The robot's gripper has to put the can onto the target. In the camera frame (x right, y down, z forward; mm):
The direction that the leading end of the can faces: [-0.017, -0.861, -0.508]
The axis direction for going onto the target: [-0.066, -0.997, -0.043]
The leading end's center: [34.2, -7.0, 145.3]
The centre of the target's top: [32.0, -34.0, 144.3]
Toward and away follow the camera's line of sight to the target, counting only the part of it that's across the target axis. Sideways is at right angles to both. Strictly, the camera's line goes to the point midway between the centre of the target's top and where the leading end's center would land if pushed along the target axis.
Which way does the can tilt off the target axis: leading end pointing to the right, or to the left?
Right
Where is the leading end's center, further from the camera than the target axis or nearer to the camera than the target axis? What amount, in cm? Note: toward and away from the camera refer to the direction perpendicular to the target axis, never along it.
Nearer, 0.01 cm
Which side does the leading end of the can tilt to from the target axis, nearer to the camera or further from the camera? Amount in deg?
Nearer, 27 degrees
